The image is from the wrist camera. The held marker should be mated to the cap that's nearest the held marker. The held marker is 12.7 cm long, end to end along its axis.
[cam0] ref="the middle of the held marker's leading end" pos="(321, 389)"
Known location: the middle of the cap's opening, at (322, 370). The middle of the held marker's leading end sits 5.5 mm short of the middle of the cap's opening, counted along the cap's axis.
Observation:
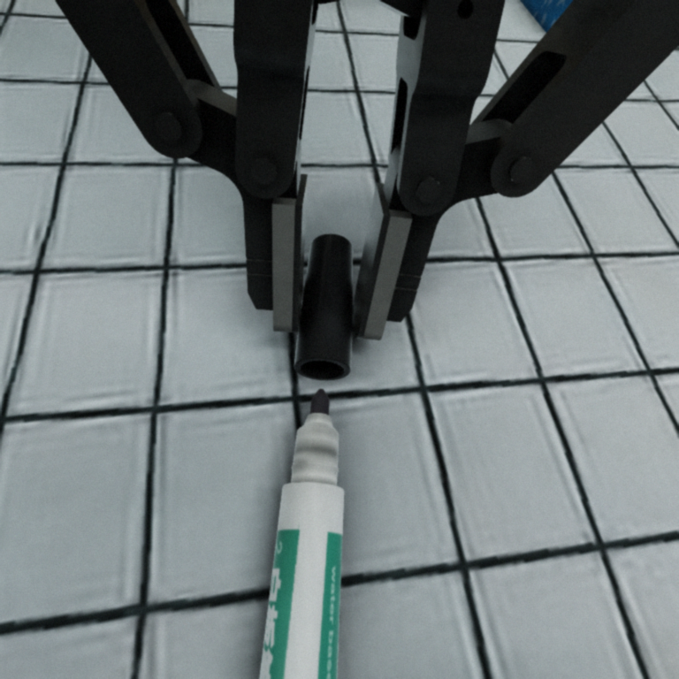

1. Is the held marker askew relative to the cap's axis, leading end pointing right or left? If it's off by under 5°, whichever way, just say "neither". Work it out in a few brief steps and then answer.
Leading end at (321, 389)
50 mm back along its center line: (304, 605)
If it were straight, that would be at (304, 605)
The difference has a component of 0.6 px left
At about 4.66 px/mm, that's 0.6 / 4.66 = 0.1 mm
Its back end leans asin(0.1 / 50) = 0° that way
=> neither
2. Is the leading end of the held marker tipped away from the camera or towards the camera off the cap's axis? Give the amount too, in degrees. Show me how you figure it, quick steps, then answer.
If it were straight, the held marker would be seen about 69° from end-on
It's seen about 66° from end-on
Its back end leans 69 - 66 = 3° towards the camera, so its leading end points away from the camera
=> away, 3°
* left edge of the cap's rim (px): (300, 368)
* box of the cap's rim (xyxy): [300, 360, 344, 378]
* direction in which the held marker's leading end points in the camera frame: [0.05, -0.86, 0.51]
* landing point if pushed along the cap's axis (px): (322, 370)
